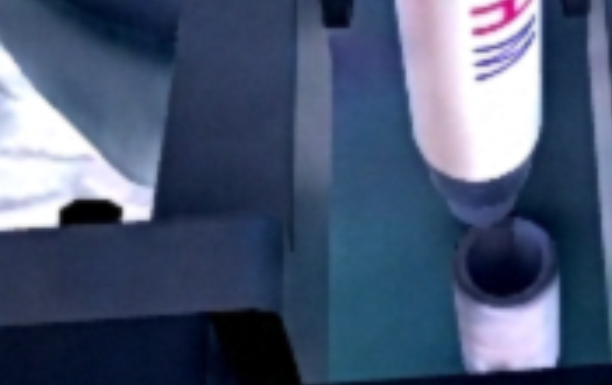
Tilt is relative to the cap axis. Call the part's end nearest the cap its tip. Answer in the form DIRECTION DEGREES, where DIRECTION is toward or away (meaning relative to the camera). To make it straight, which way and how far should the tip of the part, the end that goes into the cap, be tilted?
toward 9
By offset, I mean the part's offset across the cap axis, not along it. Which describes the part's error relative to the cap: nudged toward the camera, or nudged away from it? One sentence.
It's nudged away from the camera.
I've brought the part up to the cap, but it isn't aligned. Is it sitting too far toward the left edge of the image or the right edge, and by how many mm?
The left edge, 2.5 mm
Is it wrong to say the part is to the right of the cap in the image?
Yes
